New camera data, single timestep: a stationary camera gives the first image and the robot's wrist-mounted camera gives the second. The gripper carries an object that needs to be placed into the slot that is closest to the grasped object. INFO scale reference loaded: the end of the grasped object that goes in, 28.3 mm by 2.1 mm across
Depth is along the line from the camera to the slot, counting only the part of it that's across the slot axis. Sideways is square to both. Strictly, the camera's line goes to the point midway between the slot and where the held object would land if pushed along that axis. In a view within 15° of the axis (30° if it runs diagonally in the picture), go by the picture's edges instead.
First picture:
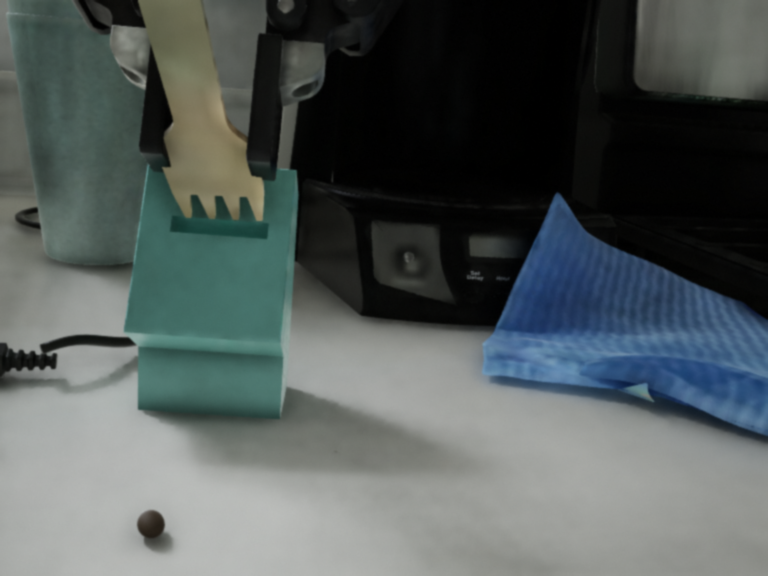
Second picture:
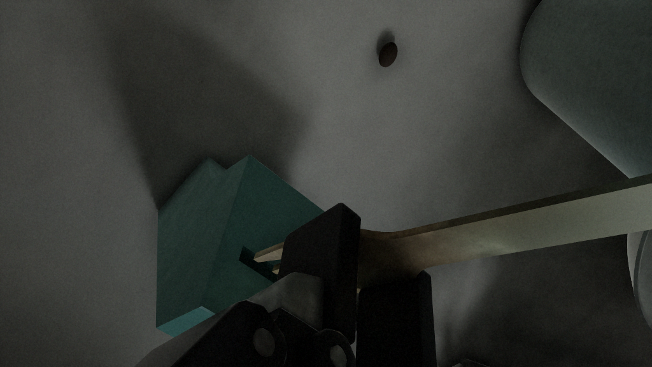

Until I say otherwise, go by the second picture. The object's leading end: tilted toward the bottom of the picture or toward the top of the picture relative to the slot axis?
up
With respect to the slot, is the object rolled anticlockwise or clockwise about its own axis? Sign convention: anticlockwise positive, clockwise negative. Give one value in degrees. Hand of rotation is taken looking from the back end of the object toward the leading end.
1
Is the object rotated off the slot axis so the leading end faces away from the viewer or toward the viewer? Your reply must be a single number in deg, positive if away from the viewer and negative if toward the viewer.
7
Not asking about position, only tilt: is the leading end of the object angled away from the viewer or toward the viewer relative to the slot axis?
away
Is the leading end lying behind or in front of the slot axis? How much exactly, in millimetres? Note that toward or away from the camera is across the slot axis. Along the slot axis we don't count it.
in front, 3 mm
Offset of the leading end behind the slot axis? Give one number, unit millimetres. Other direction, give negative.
-3
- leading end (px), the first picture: (224, 216)
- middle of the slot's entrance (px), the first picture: (219, 227)
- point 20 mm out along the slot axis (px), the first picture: (211, 205)
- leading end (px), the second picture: (283, 275)
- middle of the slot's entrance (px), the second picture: (279, 277)
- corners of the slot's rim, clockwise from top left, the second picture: (243, 245), (315, 293), (313, 308), (238, 260)
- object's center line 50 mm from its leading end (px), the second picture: (411, 250)
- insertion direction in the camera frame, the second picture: [-0.70, 0.40, 0.59]
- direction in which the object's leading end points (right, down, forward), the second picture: [-0.69, 0.23, 0.69]
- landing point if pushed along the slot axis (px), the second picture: (273, 280)
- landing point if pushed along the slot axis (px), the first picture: (226, 221)
